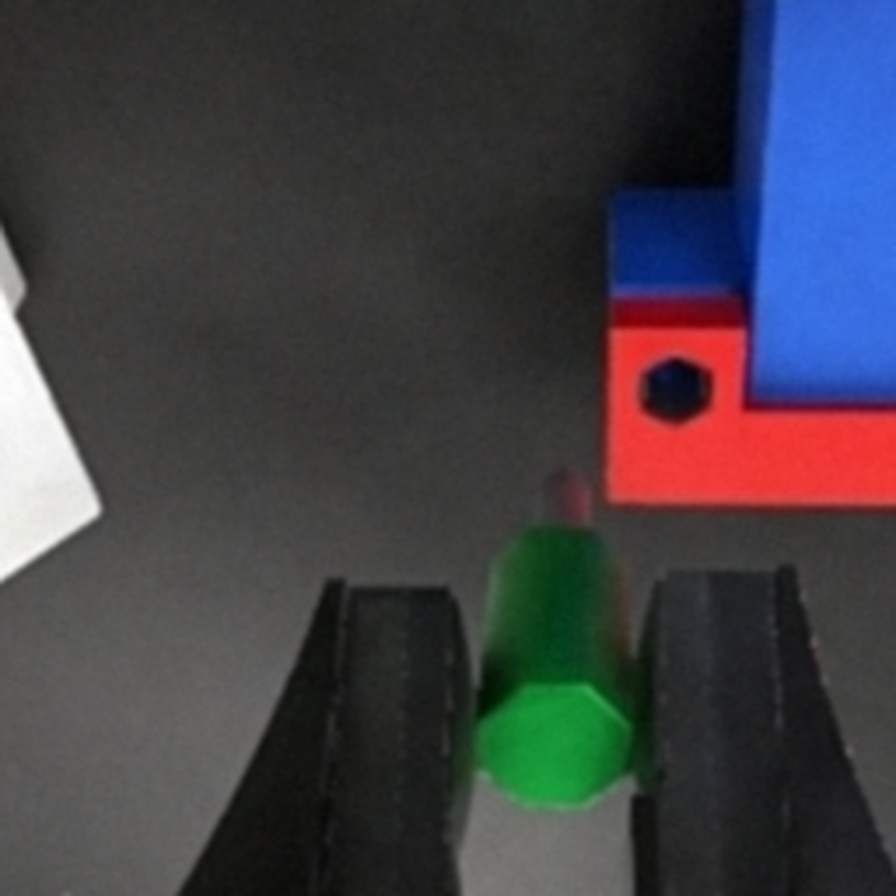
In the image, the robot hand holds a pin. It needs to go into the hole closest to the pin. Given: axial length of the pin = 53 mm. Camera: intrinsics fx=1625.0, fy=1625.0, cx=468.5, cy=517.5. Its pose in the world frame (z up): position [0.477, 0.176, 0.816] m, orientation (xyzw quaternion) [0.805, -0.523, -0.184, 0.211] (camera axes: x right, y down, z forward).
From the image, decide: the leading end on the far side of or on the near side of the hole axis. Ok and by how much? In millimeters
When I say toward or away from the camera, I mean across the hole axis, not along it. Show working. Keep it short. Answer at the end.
Leading end at (563, 477), hole at (675, 389)
Gap along the axis ≈ 11.9 mm
Pushed straight in, it lands at (566, 427)
Its miss has a component of 36.2 px to the far side
Scale that way ≈ 7.24 px/mm
Offset = 36.2 / 7.24 = 5.0 mm
So: 5.0 mm to the far side
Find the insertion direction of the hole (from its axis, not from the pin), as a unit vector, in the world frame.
[0.00, 0.00, -1.00]
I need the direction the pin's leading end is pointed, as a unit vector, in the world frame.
[-0.06, -0.02, -1.00]
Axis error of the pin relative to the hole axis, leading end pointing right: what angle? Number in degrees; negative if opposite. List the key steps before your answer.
Leading end at (563, 477)
50 mm back along its center line: (554, 729)
If it were straight, that would be at (549, 758)
The difference has a component of 5.5 px right
At about 11.07 px/mm, that's 5.5 / 11.07 = 0.5 mm
Its rear end leans asin(0.5 / 50) = 1° that way, so its leading end points left
So: -1
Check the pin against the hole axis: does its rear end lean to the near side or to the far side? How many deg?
4° to the near side
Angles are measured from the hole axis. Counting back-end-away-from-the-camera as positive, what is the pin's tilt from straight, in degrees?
-4 degrees
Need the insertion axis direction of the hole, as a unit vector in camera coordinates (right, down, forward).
[0.07, -0.53, 0.84]
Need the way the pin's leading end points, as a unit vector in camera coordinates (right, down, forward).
[0.07, -0.48, 0.88]
